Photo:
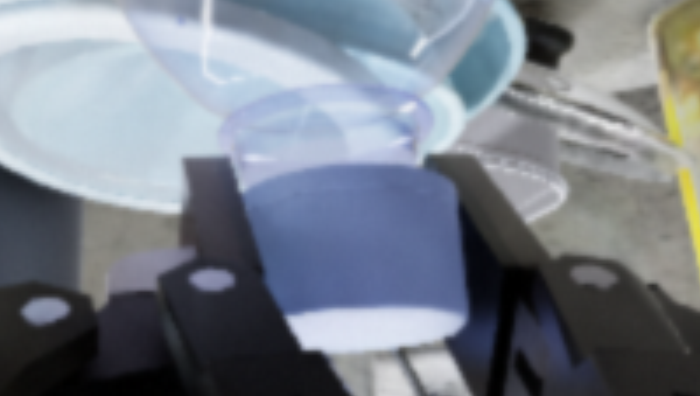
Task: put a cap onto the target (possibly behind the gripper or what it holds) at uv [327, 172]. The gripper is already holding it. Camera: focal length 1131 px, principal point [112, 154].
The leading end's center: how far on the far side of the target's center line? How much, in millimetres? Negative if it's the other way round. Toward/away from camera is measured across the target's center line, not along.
-2.0
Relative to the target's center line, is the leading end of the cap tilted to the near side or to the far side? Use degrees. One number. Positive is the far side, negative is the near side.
-1
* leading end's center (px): [343, 199]
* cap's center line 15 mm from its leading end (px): [352, 306]
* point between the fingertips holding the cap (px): [320, 213]
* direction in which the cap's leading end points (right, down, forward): [-0.01, -0.93, 0.35]
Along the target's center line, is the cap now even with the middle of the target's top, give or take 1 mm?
no
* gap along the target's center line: 5.1 mm
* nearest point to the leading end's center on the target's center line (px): [330, 205]
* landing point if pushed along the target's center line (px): [339, 165]
